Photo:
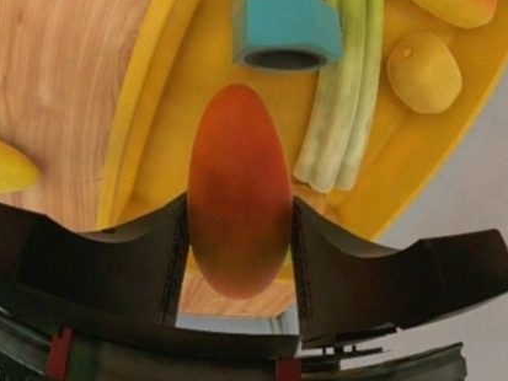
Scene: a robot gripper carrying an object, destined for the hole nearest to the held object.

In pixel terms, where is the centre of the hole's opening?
(286, 60)

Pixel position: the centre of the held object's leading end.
(236, 83)

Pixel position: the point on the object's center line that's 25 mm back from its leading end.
(237, 133)

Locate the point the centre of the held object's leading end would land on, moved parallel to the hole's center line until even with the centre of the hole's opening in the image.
(236, 58)

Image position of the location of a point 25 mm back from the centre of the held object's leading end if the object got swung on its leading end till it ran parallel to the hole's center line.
(236, 133)

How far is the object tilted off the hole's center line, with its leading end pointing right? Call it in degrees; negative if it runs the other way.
0

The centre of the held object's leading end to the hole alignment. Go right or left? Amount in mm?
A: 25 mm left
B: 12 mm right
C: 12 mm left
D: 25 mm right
D

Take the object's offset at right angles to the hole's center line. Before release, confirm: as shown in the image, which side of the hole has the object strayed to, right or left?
Left

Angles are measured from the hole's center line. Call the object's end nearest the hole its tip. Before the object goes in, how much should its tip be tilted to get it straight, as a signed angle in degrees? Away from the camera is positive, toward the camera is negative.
+3°

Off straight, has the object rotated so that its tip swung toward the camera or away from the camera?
Toward the camera

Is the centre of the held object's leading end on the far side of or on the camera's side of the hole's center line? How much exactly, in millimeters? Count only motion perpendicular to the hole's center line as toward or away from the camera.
Can't tell exactly from this view: somewhere between 11 mm to the camera's side and 1 mm to the camera's side. A closer look or another angle would help.
